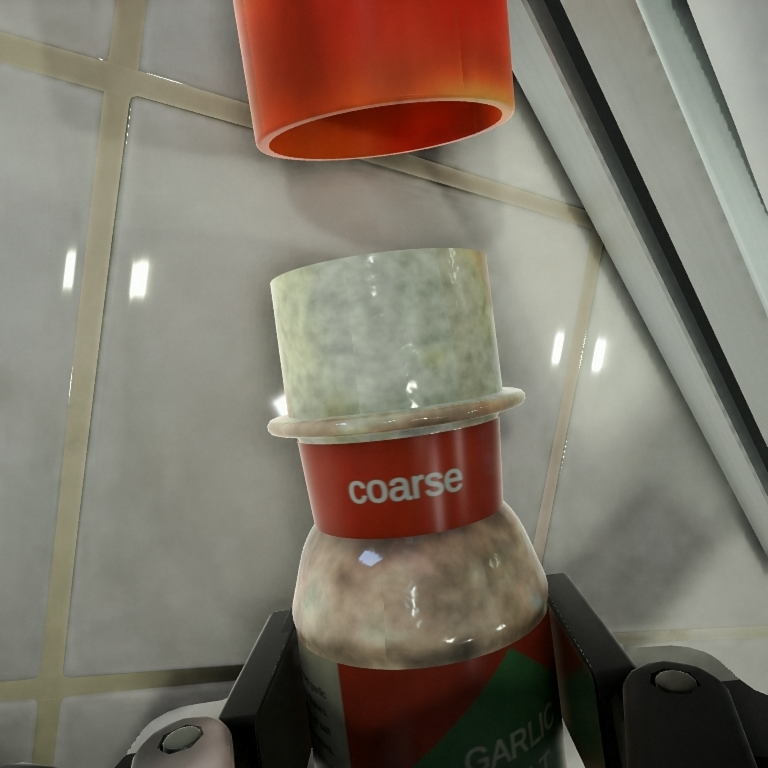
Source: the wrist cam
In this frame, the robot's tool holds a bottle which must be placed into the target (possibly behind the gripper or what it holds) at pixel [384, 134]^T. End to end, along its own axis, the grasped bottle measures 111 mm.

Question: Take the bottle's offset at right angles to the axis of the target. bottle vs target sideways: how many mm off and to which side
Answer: 4 mm, left
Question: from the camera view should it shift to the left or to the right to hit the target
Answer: to the right
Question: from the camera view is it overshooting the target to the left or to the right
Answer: to the left
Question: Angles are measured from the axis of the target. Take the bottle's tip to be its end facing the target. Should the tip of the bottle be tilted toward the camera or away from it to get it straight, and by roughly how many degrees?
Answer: Toward the camera, 10°
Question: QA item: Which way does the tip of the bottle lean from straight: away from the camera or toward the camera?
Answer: The tip leans 10° away from the camera.
